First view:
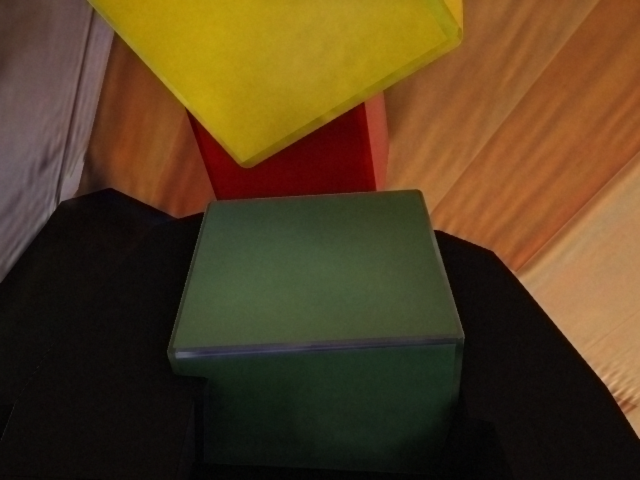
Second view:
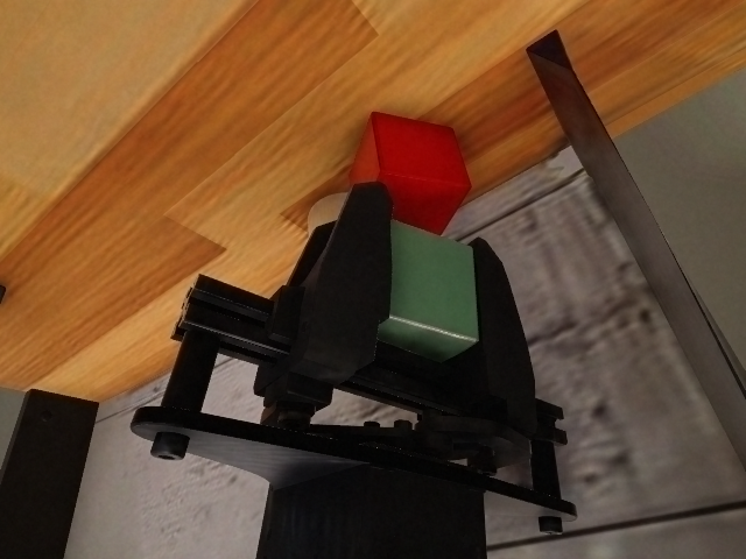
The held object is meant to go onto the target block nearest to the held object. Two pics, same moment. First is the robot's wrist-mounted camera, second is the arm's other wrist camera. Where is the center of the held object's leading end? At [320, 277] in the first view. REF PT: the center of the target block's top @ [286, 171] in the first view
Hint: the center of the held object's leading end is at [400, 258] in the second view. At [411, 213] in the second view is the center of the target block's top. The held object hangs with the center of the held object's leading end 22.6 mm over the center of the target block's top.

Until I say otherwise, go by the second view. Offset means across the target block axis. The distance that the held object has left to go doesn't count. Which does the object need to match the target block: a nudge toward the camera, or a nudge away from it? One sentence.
It needs a nudge away from the camera.
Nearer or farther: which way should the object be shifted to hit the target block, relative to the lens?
Farther
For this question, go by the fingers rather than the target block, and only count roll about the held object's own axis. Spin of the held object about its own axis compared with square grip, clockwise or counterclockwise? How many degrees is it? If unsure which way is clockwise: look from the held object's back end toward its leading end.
counterclockwise, 10 deg
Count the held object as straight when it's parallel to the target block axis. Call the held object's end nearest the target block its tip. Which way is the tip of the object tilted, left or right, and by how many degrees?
Right, 10 degrees
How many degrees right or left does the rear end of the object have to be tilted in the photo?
10° right.
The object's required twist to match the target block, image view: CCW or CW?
CCW
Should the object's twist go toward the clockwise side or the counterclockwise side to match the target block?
counterclockwise
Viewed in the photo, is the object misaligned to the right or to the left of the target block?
Left
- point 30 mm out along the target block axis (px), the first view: [246, 295]
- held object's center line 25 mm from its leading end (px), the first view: [322, 414]
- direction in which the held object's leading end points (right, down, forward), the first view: [-0.01, -0.58, 0.81]
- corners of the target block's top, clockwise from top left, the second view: [382, 171], [474, 187], [435, 247], [354, 237]
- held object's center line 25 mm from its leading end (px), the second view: [396, 338]
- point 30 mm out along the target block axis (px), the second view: [427, 291]
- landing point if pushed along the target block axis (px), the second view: [390, 200]
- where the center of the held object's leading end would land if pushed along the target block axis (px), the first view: [339, 187]
